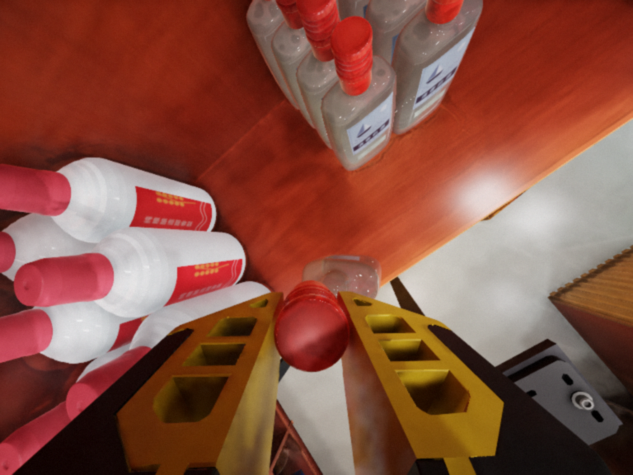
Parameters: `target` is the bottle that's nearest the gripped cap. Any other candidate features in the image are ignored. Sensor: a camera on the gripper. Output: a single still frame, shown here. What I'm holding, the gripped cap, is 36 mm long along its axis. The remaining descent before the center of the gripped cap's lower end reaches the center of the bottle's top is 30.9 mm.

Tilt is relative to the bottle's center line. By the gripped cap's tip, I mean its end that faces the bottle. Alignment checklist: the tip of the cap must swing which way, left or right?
right
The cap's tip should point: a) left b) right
b
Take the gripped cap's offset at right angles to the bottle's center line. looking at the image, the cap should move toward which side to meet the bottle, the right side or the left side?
the right side
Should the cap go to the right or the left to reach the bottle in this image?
The right
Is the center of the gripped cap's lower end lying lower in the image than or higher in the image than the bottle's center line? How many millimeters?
1.8 mm higher
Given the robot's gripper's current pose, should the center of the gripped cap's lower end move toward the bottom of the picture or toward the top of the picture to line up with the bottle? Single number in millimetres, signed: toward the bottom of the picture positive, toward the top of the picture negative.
1.8
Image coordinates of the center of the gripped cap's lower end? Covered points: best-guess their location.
(310, 303)
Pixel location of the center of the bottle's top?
(327, 293)
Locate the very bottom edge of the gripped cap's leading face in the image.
(310, 327)
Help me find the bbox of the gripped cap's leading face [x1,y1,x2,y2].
[287, 280, 333, 327]
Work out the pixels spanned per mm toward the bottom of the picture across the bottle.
1.8
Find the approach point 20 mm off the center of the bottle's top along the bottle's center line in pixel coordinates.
(319, 301)
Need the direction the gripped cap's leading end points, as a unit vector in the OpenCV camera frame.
[-0.03, 0.03, 1.00]
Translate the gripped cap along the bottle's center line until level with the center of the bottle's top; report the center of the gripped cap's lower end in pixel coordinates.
(324, 289)
